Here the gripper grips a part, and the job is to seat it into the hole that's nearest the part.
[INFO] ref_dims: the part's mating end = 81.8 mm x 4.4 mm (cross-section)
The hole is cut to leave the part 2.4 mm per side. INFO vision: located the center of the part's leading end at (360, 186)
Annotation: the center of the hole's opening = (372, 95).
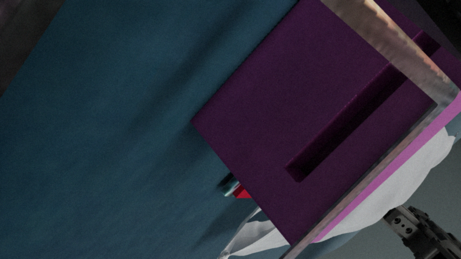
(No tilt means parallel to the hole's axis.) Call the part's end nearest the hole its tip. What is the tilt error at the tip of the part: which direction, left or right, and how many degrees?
Right, 9°

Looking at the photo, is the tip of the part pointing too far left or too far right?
It's pointing too far right.

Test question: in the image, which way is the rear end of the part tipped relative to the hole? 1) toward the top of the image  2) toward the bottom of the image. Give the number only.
1

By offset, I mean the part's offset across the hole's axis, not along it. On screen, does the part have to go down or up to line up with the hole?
Up

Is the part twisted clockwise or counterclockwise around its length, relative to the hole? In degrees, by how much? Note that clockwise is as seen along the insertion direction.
1° counterclockwise
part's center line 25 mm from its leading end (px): (324, 179)
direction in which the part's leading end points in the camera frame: [0.58, 0.16, 0.80]
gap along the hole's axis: 27.4 mm
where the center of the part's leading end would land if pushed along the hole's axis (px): (377, 187)
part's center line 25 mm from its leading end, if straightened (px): (338, 184)
